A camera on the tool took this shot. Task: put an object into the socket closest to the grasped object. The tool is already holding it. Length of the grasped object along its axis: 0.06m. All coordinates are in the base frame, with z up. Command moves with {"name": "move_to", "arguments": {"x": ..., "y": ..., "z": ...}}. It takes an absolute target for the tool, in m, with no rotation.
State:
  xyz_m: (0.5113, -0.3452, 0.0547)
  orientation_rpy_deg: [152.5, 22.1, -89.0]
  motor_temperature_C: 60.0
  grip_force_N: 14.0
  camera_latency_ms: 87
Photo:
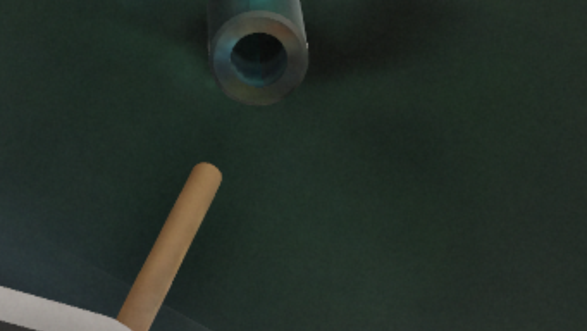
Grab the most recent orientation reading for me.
[152.5, 22.1, -89.0]
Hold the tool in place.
{"name": "move_to", "arguments": {"x": 0.5113, "y": -0.3452, "z": 0.0547}}
